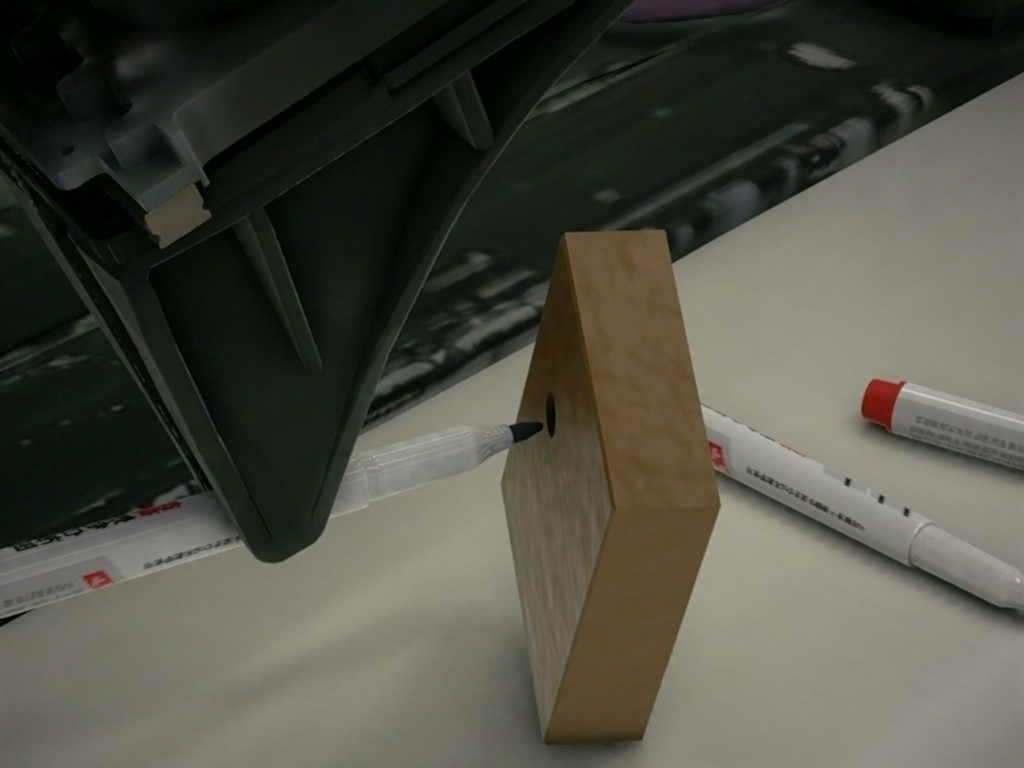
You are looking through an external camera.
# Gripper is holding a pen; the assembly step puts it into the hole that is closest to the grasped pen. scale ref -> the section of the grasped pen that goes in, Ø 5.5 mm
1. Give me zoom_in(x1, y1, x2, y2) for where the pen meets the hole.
zoom_in(350, 310, 580, 540)
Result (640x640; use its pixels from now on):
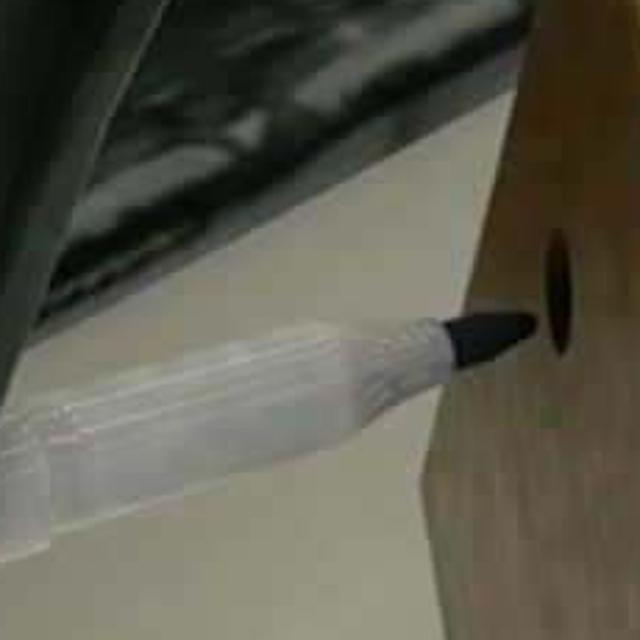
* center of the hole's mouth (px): (558, 291)
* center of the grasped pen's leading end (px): (537, 320)
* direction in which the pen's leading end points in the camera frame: [0.89, -0.26, 0.38]
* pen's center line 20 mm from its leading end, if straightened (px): (224, 332)
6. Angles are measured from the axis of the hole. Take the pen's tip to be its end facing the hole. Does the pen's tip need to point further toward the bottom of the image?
Yes
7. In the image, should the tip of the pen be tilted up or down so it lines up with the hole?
down
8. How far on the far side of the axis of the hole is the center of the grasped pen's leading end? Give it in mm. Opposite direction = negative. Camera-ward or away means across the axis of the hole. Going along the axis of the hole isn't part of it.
-1.5
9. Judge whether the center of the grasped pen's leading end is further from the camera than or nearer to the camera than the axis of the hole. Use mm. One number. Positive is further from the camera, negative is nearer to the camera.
-1.5
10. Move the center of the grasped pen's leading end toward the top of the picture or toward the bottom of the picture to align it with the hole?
up
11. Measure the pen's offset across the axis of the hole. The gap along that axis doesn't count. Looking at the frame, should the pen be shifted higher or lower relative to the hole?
Higher
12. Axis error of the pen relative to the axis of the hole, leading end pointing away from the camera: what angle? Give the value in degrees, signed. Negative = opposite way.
+11
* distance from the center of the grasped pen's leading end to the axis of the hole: 2.4 mm
